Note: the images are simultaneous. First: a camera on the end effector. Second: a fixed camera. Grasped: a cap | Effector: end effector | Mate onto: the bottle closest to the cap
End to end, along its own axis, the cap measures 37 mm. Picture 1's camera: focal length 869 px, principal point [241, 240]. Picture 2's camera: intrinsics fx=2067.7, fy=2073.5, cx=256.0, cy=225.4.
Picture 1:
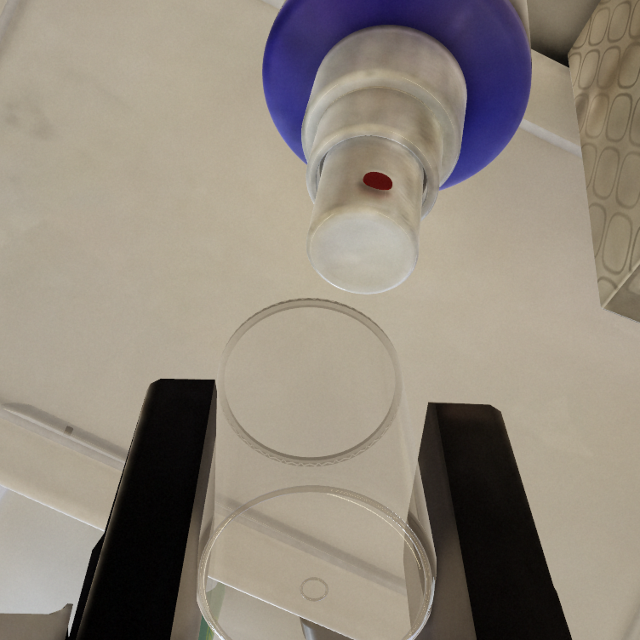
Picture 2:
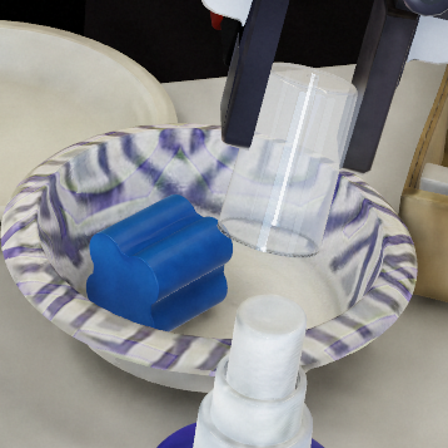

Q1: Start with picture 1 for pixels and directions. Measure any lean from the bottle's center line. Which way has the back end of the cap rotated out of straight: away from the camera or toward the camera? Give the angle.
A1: Toward the camera, 19.4°
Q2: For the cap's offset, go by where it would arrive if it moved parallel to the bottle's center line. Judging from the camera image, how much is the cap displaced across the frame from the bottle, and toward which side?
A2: 3.1 mm toward the left
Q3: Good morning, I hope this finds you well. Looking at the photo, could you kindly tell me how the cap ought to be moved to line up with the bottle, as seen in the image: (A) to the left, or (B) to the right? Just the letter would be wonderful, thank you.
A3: B
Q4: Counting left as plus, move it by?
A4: -3.1 mm
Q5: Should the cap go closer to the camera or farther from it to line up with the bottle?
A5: Closer
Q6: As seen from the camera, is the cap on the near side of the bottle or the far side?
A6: far
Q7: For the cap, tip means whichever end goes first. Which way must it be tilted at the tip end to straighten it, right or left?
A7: right
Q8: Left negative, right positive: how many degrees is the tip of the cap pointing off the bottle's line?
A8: -7.0°
